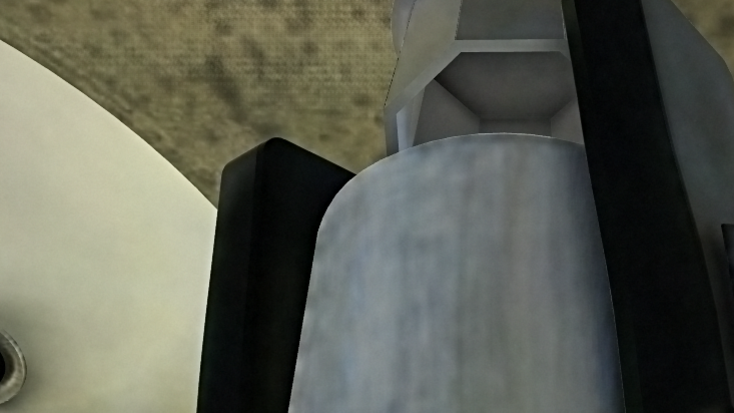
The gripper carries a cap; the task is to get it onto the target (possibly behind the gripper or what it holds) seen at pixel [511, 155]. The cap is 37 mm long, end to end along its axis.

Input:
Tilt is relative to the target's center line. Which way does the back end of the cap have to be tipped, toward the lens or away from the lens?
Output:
Toward the lens
